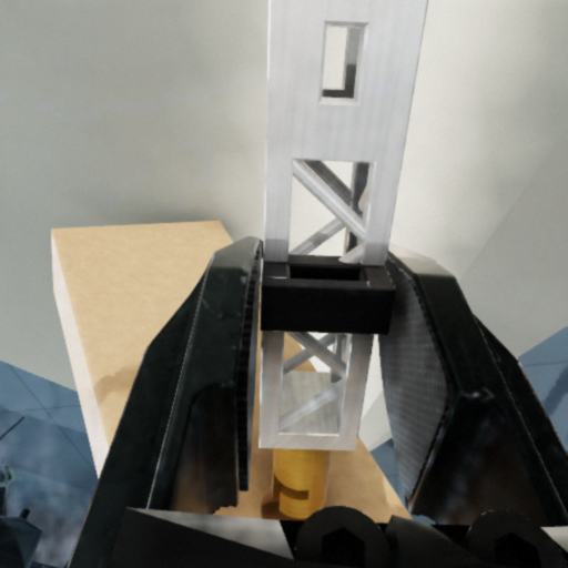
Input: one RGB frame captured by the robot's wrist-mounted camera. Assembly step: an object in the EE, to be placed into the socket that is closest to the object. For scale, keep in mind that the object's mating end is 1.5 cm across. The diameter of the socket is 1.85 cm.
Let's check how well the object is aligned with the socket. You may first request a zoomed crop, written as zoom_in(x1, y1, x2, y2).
zoom_in(210, 268, 510, 568)
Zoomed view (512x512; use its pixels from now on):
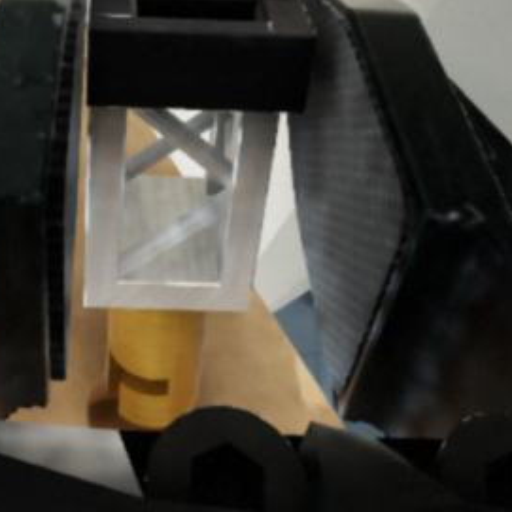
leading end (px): (151, 388)
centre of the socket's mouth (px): (141, 415)
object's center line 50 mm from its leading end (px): (172, 138)
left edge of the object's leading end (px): (105, 389)
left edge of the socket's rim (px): (87, 408)
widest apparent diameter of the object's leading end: 92 px
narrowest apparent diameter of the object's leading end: 80 px
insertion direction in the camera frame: [-0.27, 0.75, 0.61]
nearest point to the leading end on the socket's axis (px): (150, 401)
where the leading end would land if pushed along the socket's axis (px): (142, 402)

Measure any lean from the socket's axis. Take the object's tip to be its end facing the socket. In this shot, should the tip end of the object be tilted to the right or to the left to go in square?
It should be tilted to the left.

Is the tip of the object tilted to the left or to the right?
The tip is tilted to the right.

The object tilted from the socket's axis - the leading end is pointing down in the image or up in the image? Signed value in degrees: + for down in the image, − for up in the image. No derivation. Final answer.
11

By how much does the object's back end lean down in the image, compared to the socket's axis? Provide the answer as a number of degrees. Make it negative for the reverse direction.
-11
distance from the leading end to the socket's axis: 2.2 mm
